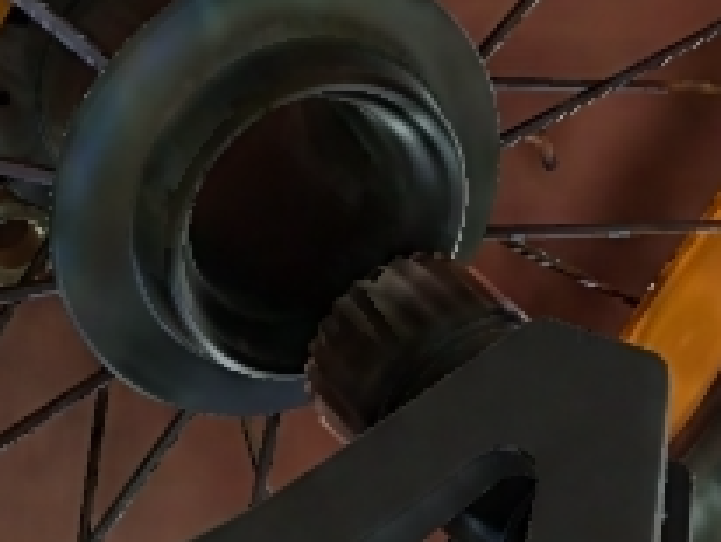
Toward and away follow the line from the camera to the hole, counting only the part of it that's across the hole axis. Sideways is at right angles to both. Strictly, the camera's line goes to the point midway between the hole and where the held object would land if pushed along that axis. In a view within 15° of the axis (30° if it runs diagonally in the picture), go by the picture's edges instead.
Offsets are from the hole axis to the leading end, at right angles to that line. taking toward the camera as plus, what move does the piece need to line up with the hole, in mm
+9.3 mm
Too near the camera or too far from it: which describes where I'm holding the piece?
Too far from it.
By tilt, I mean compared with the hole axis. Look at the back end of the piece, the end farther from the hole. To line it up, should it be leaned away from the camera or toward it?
Toward it
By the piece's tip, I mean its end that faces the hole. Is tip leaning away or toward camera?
toward
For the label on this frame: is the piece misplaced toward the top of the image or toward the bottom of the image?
Bottom
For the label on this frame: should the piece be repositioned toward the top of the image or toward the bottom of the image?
Top
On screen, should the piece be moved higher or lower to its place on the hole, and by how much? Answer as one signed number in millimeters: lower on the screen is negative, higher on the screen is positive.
+3.5 mm
